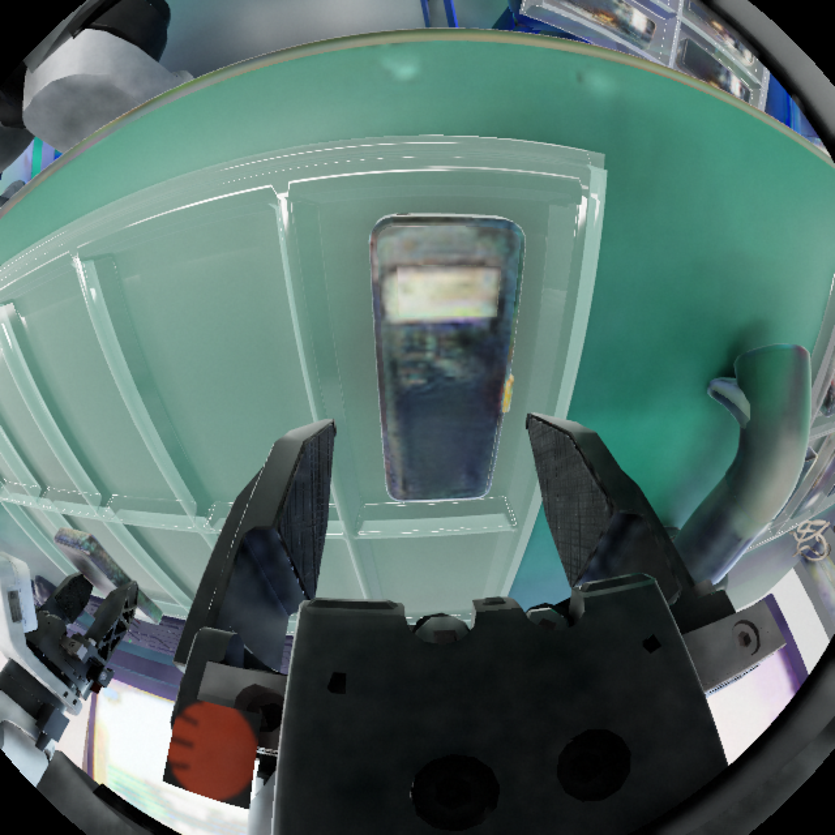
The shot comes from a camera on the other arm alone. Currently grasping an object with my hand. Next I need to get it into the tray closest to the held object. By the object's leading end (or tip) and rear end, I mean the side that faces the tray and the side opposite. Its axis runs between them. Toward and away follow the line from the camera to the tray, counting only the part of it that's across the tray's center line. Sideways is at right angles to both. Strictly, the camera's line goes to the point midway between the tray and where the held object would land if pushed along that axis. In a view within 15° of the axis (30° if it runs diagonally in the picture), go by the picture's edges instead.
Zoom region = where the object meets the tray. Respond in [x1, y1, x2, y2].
[0, 410, 310, 720]
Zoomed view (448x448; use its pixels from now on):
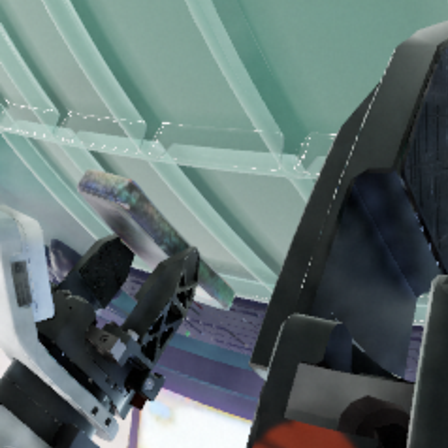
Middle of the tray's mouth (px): (173, 235)
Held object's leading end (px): (164, 236)
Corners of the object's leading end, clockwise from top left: (86, 165), (134, 178), (238, 292), (188, 277)
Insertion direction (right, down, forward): [-0.04, -0.60, 0.80]
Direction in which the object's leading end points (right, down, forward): [-0.02, -0.58, 0.81]
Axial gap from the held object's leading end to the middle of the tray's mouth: 7 mm
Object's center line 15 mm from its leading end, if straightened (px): (155, 258)
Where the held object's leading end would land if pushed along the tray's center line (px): (168, 226)
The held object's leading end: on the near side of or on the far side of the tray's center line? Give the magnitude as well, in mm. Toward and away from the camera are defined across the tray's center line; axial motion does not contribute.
Can't tell exactly from this view: probably between 23 mm to the near side and 6 mm to the near side. A closer look or another angle would help.
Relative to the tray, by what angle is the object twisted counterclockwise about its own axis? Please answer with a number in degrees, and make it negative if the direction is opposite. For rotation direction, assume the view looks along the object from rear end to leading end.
-2
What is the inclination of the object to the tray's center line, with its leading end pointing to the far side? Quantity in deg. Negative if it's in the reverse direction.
0
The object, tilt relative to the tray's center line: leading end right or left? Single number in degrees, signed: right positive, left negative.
1
